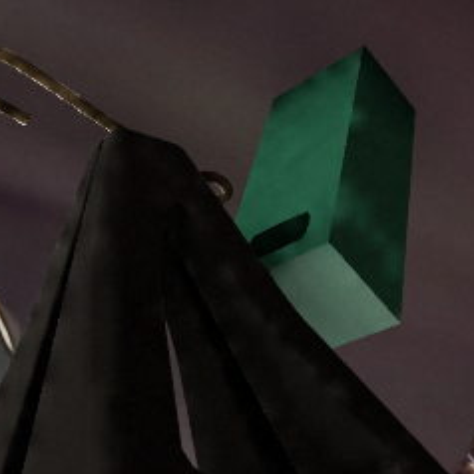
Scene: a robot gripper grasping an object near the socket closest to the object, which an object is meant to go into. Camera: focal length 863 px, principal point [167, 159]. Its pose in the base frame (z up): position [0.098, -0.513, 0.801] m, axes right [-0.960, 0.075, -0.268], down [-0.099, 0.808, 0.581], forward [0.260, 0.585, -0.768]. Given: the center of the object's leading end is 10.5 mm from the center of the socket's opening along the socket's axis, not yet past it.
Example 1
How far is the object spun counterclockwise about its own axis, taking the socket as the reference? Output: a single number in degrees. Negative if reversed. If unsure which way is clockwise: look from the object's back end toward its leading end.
-1

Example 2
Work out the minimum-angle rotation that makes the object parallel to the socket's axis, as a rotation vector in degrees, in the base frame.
[9, 7, -10]

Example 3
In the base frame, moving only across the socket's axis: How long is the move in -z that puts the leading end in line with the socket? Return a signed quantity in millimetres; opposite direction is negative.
0

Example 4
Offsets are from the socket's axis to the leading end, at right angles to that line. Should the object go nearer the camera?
Yes

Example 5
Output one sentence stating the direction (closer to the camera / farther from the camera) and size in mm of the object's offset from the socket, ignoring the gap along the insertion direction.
The object is 2 mm farther from the camera.

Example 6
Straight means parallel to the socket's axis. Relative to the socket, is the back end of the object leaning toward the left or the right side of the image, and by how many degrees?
Toward the left side, 14 degrees

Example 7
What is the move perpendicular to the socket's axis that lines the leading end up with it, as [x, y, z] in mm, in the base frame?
[-2.1, -1.7, 0.2]

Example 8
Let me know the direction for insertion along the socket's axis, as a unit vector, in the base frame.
[-0.61, 0.79, 0.00]

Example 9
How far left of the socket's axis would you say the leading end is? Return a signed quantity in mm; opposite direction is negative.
+2

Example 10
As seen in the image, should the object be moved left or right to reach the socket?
Right

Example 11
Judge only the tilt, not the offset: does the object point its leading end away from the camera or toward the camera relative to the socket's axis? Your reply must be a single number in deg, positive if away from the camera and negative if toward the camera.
+4

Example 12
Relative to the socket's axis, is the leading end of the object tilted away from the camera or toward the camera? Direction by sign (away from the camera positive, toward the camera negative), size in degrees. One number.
+4
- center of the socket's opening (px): [277, 237]
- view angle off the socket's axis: 64 degrees
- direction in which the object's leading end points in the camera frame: [0.80, 0.50, 0.35]
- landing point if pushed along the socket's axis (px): [265, 241]
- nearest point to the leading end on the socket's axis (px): [239, 195]
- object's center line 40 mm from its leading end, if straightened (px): [70, 28]
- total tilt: 15 degrees
